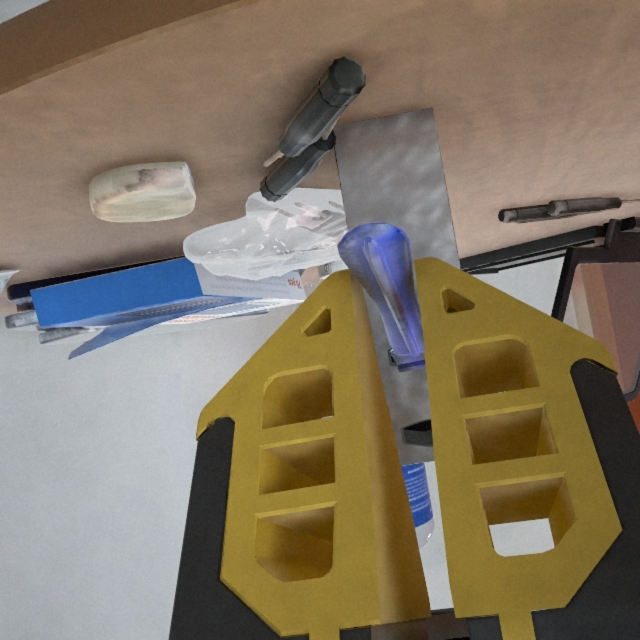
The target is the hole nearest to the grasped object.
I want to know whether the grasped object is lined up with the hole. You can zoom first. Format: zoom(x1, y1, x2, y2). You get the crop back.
zoom(350, 290, 480, 420)
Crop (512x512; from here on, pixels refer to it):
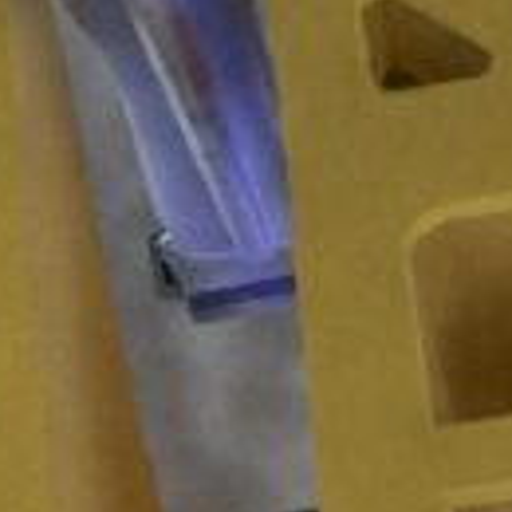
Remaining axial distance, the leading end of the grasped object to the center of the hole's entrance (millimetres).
Unclear from nearly end-on: roughly 7 to 29 mm. A side view would settle it.
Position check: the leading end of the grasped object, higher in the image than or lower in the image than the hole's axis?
lower
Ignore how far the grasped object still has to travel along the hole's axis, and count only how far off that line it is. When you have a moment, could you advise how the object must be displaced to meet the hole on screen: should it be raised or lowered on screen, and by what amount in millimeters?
Raised, 1.9 mm
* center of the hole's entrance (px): [259, 254]
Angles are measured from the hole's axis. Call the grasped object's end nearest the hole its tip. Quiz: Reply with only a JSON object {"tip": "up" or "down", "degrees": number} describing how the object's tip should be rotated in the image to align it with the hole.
{"tip": "up", "degrees": 15}
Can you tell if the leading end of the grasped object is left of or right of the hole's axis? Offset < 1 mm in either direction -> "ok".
ok
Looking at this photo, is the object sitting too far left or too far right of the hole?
It's sitting too far right.
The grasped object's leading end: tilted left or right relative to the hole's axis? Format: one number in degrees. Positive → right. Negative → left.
8
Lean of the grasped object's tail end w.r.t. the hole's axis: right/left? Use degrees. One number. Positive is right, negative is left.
-8
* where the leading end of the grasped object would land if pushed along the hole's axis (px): [270, 282]
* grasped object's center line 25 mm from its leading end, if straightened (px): [300, 296]
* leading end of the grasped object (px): [279, 286]
